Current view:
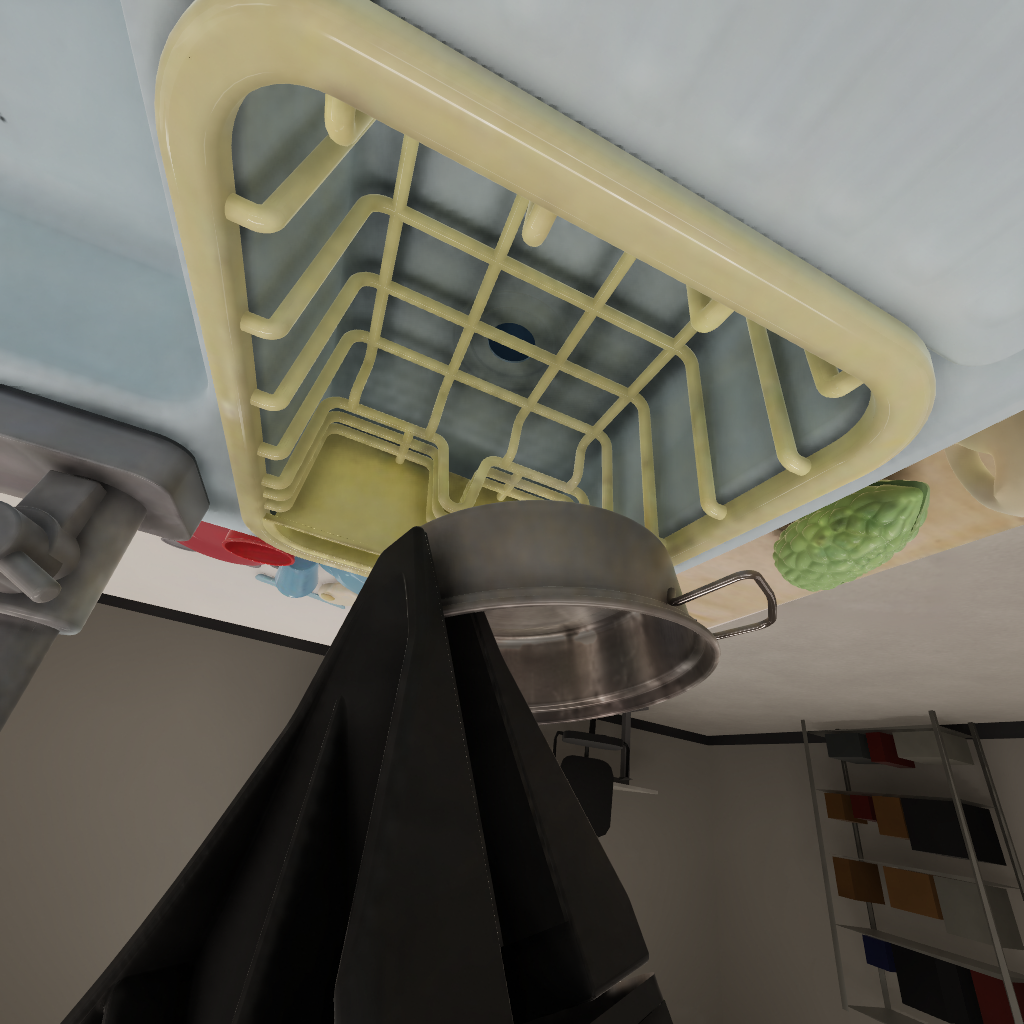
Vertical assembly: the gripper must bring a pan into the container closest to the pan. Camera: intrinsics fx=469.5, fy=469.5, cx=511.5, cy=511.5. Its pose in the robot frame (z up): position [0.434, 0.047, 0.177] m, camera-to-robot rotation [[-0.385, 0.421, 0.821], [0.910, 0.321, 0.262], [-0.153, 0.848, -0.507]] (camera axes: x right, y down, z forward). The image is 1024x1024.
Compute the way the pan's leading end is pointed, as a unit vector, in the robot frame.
[0.17, -0.14, -0.98]

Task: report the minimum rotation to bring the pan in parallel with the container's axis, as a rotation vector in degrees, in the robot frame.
[8, 10, 0]

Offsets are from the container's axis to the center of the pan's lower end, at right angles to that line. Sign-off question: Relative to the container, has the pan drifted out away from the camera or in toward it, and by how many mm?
Out away from the camera, 15.5 mm

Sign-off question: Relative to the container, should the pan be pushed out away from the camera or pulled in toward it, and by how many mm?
In toward the camera, 15.5 mm

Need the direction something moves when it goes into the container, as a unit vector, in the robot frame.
[0.00, 0.00, -1.00]

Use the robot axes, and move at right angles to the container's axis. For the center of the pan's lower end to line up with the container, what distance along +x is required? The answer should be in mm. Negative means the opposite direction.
-9.1

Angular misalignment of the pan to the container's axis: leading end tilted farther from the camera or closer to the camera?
Farther

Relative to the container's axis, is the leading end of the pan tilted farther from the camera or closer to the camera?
Farther

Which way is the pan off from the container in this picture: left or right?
right

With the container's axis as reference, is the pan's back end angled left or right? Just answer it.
Right

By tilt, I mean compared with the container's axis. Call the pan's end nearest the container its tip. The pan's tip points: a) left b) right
a
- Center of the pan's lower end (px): x=523, y=582
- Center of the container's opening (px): x=470, y=504
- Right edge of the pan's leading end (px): x=656, y=586
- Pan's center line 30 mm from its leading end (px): x=529, y=680
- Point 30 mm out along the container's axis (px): x=448, y=598
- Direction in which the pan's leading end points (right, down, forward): [-0.04, -0.80, 0.60]
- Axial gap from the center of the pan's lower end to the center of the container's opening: 15.3 mm
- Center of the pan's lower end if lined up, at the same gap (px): x=460, y=549
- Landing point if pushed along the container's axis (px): x=530, y=539
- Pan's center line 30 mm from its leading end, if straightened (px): x=508, y=681
